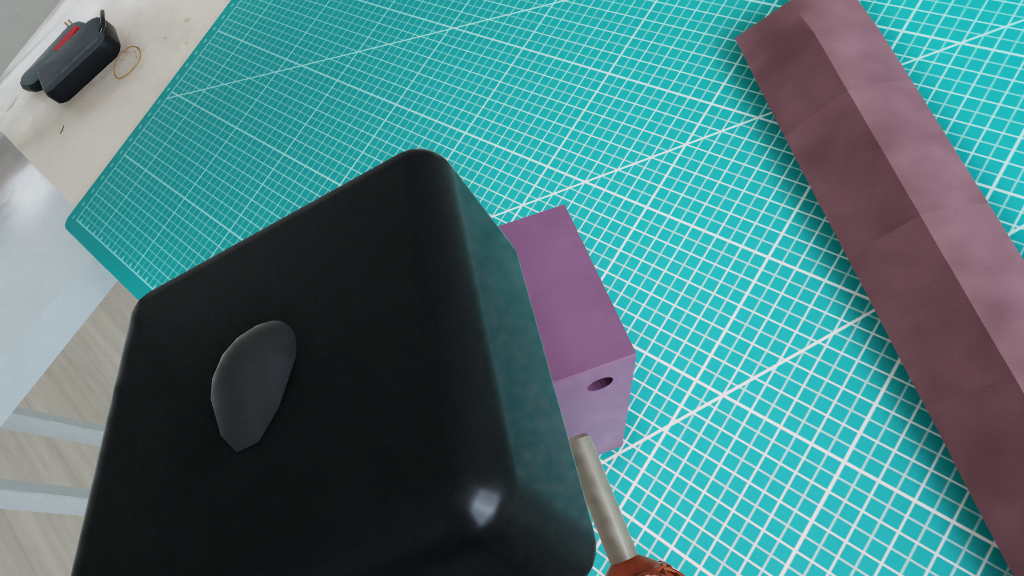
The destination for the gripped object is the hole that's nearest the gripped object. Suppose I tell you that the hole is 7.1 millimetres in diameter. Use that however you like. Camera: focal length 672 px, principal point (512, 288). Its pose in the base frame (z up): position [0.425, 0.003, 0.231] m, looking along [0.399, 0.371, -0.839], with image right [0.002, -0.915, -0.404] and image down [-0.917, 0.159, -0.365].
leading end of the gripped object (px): (575, 436)
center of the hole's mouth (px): (600, 384)
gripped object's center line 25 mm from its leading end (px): (617, 543)
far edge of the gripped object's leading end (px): (576, 437)
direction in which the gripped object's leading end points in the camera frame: [-0.35, -0.89, 0.30]
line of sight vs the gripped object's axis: 86 degrees
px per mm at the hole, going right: 3.9
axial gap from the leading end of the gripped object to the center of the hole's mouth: 13.8 mm
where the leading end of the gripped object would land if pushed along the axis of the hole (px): (554, 385)
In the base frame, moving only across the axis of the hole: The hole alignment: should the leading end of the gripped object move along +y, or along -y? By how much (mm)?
-y, 7.5 mm
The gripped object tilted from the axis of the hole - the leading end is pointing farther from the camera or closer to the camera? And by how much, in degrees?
closer, 13 degrees
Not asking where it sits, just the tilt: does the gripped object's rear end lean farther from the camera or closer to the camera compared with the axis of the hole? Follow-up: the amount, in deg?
farther, 13 degrees
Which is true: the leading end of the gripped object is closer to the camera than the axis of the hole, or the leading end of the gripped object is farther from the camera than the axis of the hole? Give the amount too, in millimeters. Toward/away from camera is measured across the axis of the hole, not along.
closer, 11.6 mm
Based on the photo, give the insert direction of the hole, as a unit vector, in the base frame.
[0.94, 0.35, 0.00]
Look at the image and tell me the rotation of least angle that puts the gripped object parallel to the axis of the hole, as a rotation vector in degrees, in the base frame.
[-4, 12, 3]
